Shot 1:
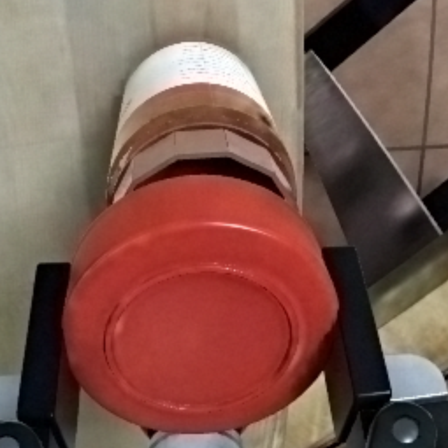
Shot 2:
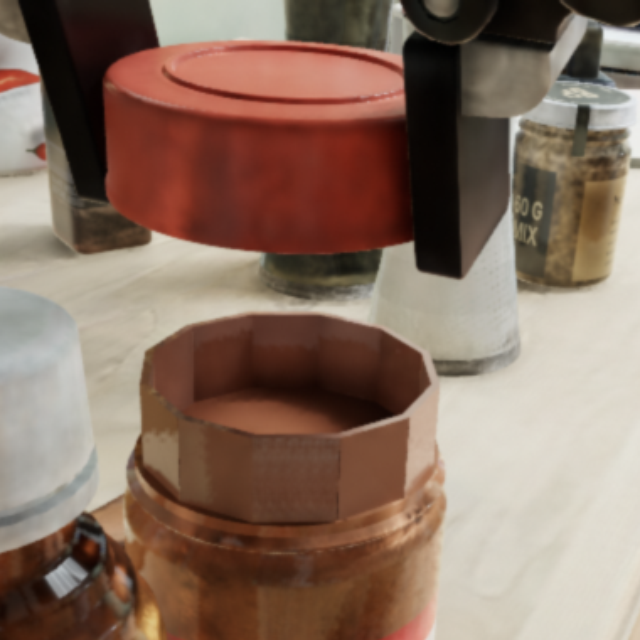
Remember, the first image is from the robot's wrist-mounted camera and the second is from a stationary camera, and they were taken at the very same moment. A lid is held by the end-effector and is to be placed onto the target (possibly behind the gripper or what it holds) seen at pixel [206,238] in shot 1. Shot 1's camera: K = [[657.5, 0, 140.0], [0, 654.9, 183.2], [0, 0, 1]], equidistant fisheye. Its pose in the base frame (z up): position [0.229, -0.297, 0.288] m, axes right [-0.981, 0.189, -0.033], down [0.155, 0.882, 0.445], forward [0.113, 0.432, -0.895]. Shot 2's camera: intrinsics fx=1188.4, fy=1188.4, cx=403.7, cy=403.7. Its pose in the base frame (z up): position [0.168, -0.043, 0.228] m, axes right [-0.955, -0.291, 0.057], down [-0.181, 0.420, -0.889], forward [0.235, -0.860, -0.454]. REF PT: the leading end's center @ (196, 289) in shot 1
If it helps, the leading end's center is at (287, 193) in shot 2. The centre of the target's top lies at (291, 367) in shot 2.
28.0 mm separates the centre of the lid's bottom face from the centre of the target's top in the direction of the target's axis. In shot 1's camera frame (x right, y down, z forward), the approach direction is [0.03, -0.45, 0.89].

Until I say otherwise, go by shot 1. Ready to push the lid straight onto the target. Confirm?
No. Move the lid 3 mm right and 4 mm to the far side. Then slide it straight on.
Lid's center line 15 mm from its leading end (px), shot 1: (200, 333)
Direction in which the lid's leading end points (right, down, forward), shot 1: [0.02, -0.45, 0.89]
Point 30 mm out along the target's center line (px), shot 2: (294, 191)
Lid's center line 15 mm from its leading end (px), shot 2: (289, 98)
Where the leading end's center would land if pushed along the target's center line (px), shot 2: (285, 353)
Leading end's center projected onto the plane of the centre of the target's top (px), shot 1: (192, 224)
